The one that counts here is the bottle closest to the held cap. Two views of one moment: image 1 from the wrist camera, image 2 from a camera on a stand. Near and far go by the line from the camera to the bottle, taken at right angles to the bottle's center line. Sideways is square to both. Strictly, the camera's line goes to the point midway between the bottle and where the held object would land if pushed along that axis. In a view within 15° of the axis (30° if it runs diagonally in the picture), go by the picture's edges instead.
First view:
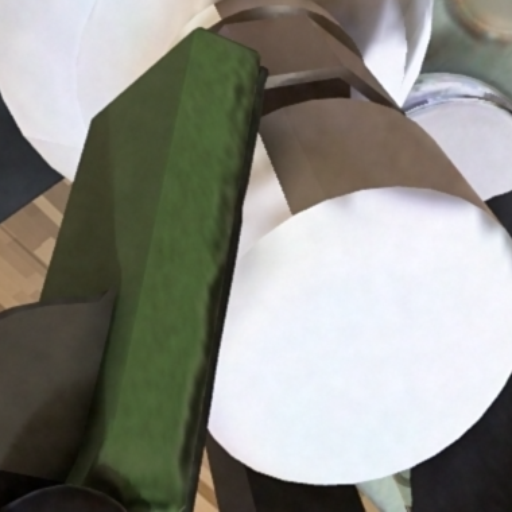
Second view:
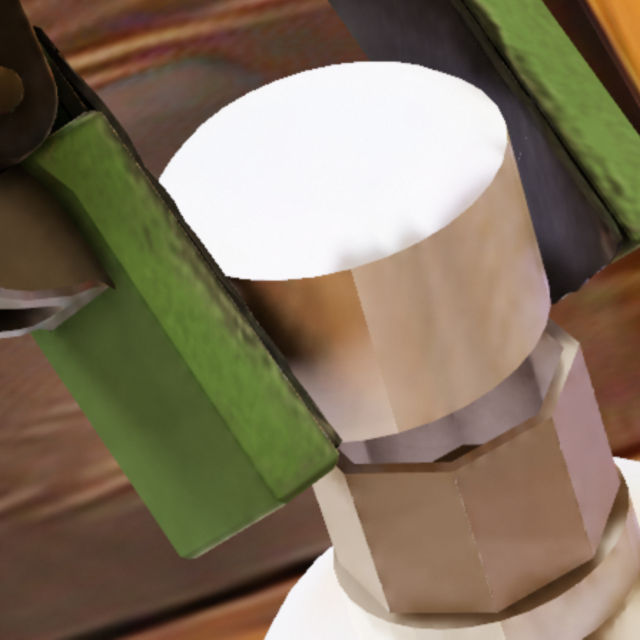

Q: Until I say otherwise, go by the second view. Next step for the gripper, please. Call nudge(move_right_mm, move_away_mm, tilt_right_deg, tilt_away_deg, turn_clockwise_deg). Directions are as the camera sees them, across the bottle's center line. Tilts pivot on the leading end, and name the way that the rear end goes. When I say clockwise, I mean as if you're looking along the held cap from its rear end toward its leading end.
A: nudge(3.9, -1.6, -2, -1, 0)
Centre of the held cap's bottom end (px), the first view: (319, 231)
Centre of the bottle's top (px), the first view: (301, 172)
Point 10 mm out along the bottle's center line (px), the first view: (326, 219)
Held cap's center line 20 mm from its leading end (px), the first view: (374, 355)
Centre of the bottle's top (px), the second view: (435, 381)
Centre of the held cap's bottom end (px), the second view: (376, 332)
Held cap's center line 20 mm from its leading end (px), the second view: (324, 156)
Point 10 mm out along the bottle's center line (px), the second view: (408, 297)
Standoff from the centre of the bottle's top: 6.2 mm
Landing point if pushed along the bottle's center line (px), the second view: (392, 384)
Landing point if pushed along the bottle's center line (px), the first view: (305, 202)
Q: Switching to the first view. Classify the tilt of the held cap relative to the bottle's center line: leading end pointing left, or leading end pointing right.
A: Right
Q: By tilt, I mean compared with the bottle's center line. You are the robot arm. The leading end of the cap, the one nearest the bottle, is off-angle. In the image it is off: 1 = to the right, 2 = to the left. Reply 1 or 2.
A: 1
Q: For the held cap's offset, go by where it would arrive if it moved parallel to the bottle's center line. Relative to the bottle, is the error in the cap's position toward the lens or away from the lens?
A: Away from the lens
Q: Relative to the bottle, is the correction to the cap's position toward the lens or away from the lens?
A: Toward the lens
